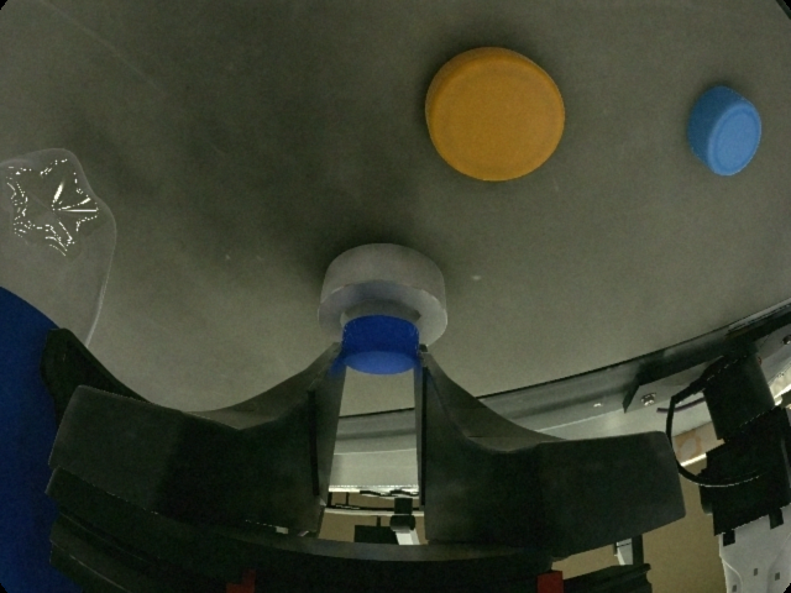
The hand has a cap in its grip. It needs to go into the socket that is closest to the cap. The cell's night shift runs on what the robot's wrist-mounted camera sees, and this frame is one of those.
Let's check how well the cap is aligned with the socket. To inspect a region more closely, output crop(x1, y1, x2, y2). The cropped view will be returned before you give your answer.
crop(280, 230, 460, 410)
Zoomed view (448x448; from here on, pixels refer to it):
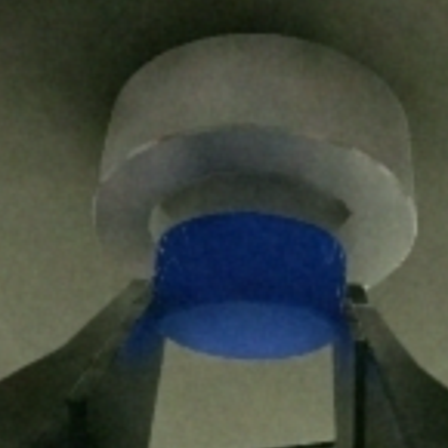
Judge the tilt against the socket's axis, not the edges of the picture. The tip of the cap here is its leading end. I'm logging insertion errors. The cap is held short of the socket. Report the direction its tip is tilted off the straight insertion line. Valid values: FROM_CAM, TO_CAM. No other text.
TO_CAM
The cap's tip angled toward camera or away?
toward
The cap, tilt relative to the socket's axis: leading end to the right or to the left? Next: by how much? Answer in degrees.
0°
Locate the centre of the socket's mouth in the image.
[253, 235]
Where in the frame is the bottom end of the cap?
[251, 256]
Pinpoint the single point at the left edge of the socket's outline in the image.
[149, 228]
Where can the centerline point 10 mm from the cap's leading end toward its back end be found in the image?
[248, 313]
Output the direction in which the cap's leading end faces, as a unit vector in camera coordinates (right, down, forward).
[0.03, -0.86, 0.52]
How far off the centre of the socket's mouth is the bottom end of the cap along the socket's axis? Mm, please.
5 mm
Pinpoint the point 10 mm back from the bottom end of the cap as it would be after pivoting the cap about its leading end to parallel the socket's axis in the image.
[247, 309]
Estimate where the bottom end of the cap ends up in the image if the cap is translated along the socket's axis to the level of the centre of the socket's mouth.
[252, 233]
